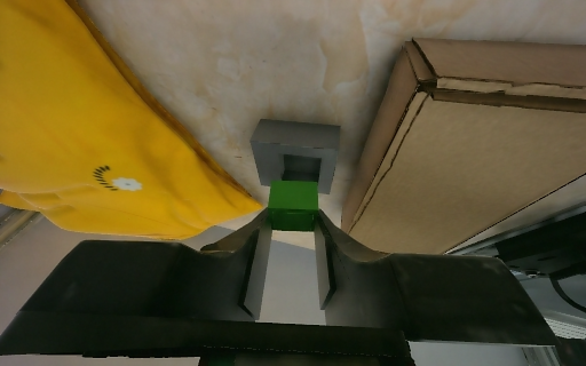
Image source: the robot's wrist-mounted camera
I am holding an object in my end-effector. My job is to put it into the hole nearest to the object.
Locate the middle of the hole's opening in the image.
[299, 170]
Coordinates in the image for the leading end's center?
[293, 194]
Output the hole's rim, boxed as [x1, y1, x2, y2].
[278, 153, 321, 185]
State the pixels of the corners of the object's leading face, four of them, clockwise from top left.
[271, 180], [317, 181], [313, 206], [274, 204]
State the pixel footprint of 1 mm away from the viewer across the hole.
0.8
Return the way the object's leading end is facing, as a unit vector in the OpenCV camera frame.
[0.04, -0.78, 0.62]
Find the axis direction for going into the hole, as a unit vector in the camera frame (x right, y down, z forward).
[0.18, -0.77, 0.61]
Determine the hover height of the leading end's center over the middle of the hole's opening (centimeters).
2.66 cm
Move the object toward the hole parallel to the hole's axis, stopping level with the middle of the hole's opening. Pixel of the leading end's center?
[299, 168]
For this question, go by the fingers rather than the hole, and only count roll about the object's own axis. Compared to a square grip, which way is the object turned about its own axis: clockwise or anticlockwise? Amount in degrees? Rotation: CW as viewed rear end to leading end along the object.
Clockwise, 1.5 degrees
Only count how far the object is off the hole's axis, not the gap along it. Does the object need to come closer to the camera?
No.
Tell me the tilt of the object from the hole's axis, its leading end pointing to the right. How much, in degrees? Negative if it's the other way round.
-8.5
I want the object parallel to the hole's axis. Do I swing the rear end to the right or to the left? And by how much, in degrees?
Left, 8.5 degrees
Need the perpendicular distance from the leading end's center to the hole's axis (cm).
0.26 cm
